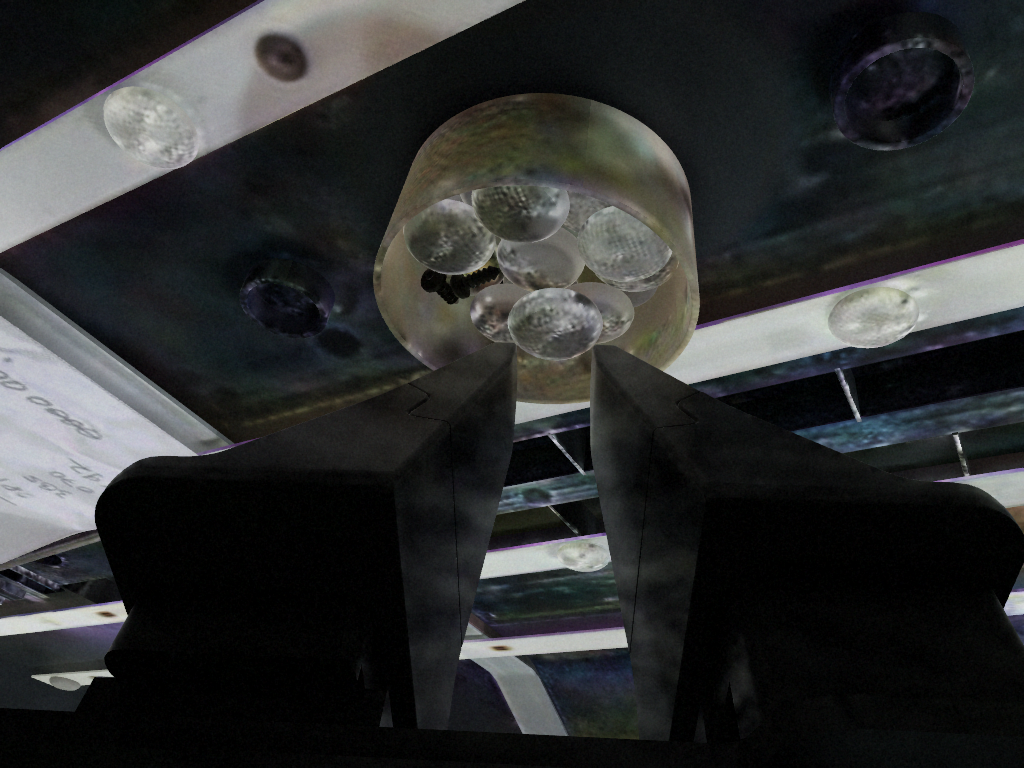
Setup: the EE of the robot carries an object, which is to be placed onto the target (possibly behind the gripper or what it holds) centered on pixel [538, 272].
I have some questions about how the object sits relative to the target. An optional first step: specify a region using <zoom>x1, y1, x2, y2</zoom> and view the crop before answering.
<zoom>440, 230, 630, 420</zoom>
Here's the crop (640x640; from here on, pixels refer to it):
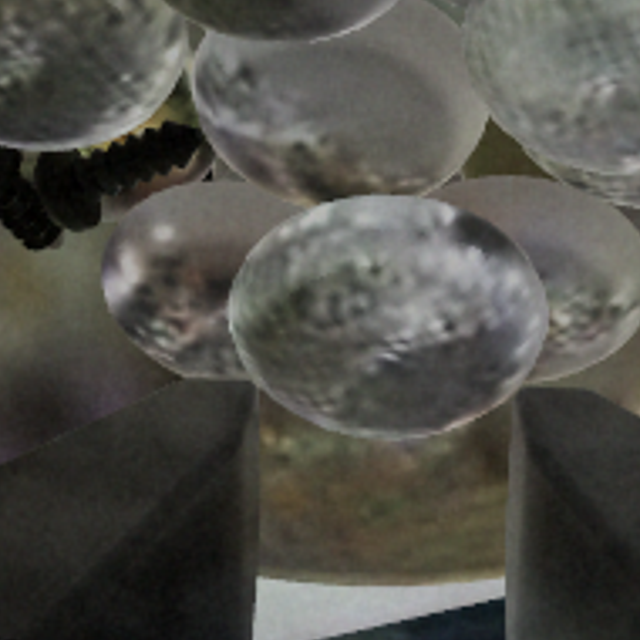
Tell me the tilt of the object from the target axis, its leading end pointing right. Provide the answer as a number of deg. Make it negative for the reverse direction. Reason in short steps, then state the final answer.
Leading end at (388, 304)
10 mm back along its center line: (383, 459)
If it were straight, that would be at (368, 462)
The difference has a component of 13.8 px right
At about 21.19 px/mm, that's 13.8 / 21.19 = 0.7 mm
Its back end leans asin(0.7 / 10) = 4° that way, so its leading end points left
Answer: -4
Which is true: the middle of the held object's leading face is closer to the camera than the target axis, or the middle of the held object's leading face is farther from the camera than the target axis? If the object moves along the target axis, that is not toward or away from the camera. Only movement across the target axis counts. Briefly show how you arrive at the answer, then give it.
Leading end at (388, 304), target at (332, 142)
Gap along the axis ≈ 11.1 mm
Pushed straight on, it lands at (407, 143)
Its miss has a component of 8.9 px closer to the camera
Scale that way ≈ 13.64 px/mm
Offset = 8.9 / 13.64 = 0.7 mm
Answer: Closer
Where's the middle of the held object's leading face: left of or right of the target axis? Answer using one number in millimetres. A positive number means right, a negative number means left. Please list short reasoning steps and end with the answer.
Leading end at (388, 304), target at (332, 142)
Gap along the axis ≈ 11.1 mm
Pushed straight on, it lands at (407, 143)
Its miss has a component of 74.5 px right
Scale that way ≈ 19.32 px/mm
Offset = 74.5 / 19.32 = 3.9 mm
Answer: +3.9
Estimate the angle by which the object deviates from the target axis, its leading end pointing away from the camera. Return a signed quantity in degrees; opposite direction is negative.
+2
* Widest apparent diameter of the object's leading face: 319 px
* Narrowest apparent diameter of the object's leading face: 218 px
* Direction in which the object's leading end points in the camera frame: [0.06, -0.78, 0.63]
